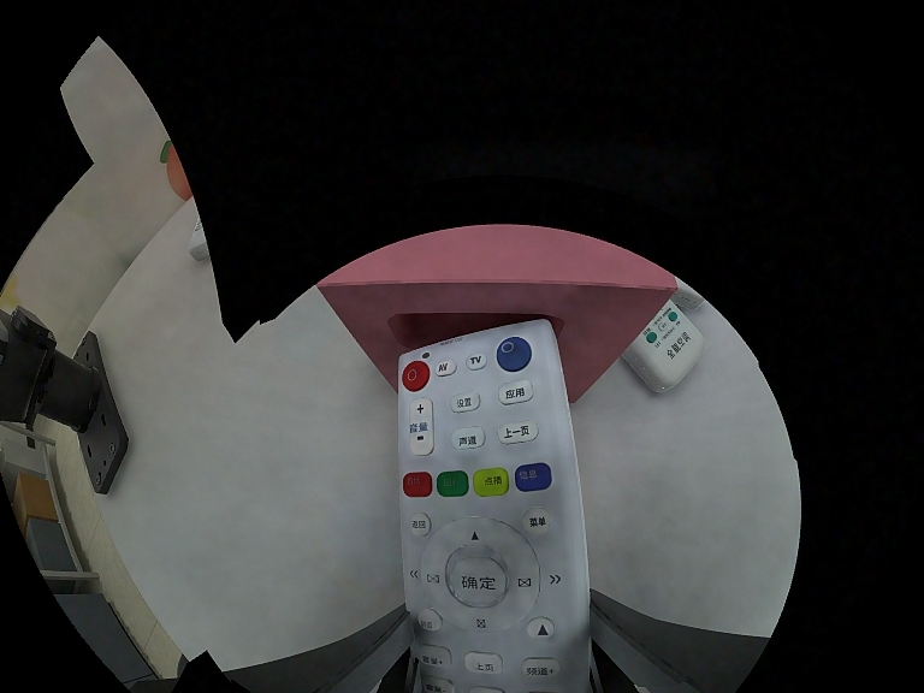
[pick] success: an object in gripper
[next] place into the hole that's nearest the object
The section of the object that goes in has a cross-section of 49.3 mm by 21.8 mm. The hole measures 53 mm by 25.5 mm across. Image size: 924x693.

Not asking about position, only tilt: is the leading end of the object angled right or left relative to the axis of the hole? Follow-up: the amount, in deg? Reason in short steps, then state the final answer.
Leading end at (475, 342)
50 mm back along its center line: (489, 507)
If it were straight, that would be at (471, 507)
The difference has a component of 17.7 px right
At about 3.66 px/mm, that's 17.7 / 3.66 = 4.8 mm
Its rear end leans asin(4.8 / 50) = 6° that way, so its leading end points left
Answer: Left, 6°

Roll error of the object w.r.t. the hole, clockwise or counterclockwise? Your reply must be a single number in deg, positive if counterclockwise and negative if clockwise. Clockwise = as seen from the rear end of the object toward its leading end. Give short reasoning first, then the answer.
Across its leading end, its midline runs from (410, 358) to (549, 324)
Matched to the hole, that would run from (401, 348) to (548, 336)
So it's rolled about 21° counterclockwise
Answer: +21

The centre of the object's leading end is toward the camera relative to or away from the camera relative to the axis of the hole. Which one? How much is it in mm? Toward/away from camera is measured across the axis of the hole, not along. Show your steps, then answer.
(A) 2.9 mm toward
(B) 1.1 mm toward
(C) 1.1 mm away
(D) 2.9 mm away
Leading end at (475, 342), hole at (475, 333)
Gap along the axis ≈ 1.6 mm
Pushed straight in, it lands at (475, 338)
Its miss has a component of 4.2 px away from the camera
Scale that way ≈ 1.43 px/mm
Offset = 4.2 / 1.43 = 2.9 mm
Answer: D

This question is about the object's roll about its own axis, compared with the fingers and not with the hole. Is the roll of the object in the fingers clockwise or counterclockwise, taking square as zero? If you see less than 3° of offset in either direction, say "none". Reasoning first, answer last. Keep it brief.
Across its leading end, its midline runs from (410, 358) to (549, 324)
Square in the fingers, that would run from (402, 349) to (549, 335)
So it's rolled about 18° counterclockwise
Answer: Counterclockwise

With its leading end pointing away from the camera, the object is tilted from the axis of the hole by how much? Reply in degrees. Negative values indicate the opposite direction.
+1

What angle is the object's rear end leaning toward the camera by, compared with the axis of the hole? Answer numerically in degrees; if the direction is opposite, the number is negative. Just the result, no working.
+1

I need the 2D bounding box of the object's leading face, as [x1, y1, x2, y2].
[401, 315, 551, 364]

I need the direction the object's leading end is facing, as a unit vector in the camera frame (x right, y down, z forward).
[-0.06, -0.90, 0.44]

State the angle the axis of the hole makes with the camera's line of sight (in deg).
63°

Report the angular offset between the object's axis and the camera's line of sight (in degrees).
64°

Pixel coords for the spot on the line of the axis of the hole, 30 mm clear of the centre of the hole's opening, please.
(474, 430)

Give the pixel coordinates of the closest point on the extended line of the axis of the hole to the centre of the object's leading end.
(475, 338)
